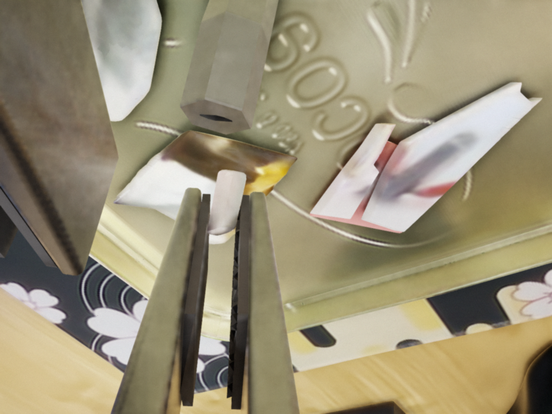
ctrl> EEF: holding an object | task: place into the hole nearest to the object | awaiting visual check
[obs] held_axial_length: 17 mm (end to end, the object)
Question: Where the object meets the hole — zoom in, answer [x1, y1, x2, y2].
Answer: [170, 60, 340, 230]
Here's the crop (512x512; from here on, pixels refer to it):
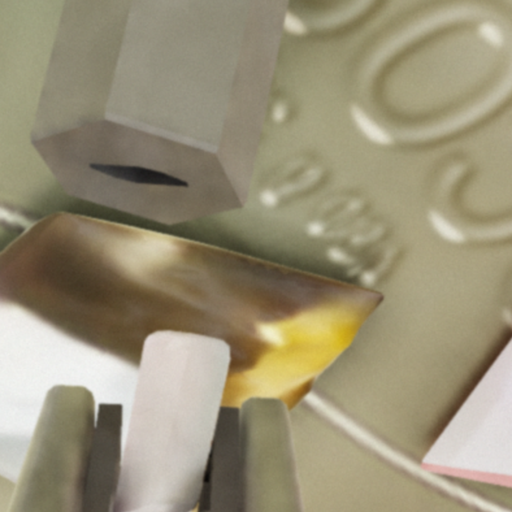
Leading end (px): (191, 333)
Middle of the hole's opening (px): (138, 175)
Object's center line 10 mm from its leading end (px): (166, 448)
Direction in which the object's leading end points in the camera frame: [0.18, -0.95, 0.25]
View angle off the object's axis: 72.8 degrees
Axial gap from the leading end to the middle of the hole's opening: 11.5 mm
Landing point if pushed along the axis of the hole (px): (217, 208)
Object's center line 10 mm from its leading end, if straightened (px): (166, 446)
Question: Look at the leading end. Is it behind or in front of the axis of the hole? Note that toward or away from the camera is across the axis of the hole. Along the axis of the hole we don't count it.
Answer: Behind
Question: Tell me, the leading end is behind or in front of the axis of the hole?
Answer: Behind
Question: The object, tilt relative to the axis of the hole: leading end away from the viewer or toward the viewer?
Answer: Toward
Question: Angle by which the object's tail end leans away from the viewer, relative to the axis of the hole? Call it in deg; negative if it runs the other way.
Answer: 3.5
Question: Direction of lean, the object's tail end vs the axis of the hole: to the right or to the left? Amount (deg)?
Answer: Right, 0.3 degrees
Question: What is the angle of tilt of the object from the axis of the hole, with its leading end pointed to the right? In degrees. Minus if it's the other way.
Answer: -0.3
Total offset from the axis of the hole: 7.6 mm
